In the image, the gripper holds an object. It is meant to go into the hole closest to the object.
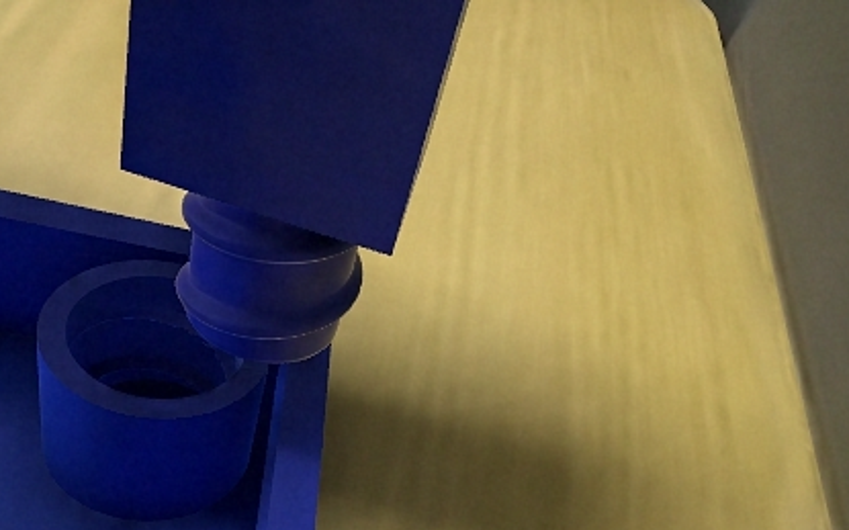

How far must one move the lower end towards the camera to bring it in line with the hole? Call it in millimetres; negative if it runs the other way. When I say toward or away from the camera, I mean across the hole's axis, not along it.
-6.2

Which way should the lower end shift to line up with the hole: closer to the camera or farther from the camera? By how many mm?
6.2 mm farther

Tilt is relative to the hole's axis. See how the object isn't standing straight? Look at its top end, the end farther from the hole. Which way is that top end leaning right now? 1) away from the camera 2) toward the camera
1

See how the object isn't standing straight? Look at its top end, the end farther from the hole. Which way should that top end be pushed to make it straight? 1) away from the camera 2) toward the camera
2

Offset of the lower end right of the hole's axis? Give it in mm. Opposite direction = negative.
+13.1

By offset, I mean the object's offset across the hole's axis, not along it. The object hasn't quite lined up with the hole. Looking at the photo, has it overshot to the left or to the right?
It has overshot to the right.

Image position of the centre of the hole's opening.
(159, 334)

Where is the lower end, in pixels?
(261, 315)

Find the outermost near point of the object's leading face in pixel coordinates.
(258, 364)

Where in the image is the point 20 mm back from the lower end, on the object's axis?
(285, 190)

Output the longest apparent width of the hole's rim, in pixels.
184

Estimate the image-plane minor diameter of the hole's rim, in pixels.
122

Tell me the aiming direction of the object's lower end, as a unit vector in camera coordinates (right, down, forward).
[-0.34, 0.71, 0.61]

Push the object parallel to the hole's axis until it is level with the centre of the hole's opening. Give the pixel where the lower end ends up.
(250, 378)
